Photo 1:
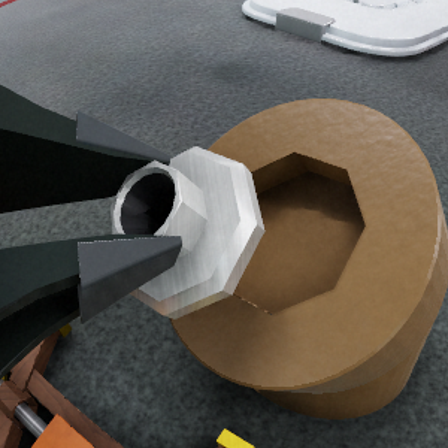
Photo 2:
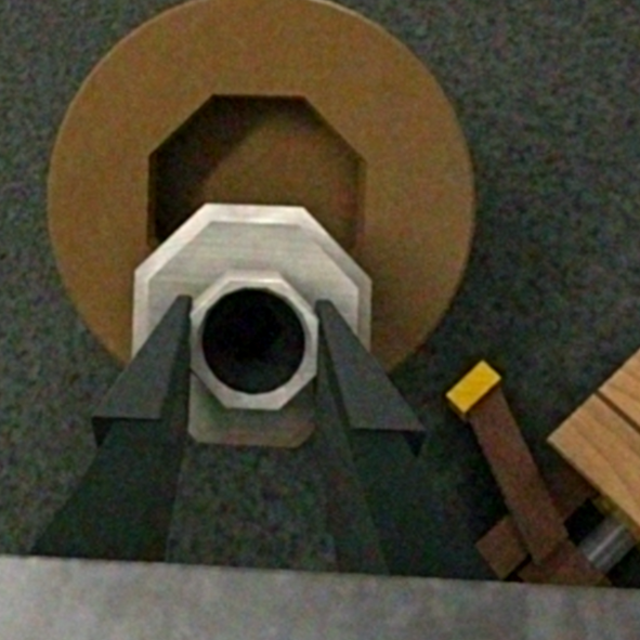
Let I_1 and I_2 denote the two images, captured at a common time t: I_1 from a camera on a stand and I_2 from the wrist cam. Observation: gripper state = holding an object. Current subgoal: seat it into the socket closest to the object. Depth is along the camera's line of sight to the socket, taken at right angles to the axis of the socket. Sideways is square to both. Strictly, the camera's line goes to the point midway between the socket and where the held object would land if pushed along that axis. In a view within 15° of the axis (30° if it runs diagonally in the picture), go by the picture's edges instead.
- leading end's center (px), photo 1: (188, 233)
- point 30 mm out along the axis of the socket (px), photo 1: (235, 187)
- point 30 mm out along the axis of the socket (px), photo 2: (253, 216)
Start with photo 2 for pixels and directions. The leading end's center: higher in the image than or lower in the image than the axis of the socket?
lower
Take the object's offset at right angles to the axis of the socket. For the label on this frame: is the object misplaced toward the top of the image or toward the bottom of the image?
Bottom
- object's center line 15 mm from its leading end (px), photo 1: (160, 214)
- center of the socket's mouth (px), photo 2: (254, 203)
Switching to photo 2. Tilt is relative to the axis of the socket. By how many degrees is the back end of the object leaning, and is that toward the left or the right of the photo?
3°, toward the right.
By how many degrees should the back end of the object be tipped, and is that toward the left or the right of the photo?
3°, toward the left.
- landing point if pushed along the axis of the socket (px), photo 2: (251, 296)
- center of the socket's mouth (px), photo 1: (282, 228)
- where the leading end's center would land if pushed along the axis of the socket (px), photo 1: (224, 254)
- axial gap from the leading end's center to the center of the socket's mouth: 21 mm
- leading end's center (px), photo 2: (249, 318)
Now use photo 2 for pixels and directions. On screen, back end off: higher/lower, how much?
Higher, 3°
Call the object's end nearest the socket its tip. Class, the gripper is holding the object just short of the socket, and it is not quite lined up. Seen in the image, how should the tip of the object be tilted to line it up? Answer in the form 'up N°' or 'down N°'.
up 3°
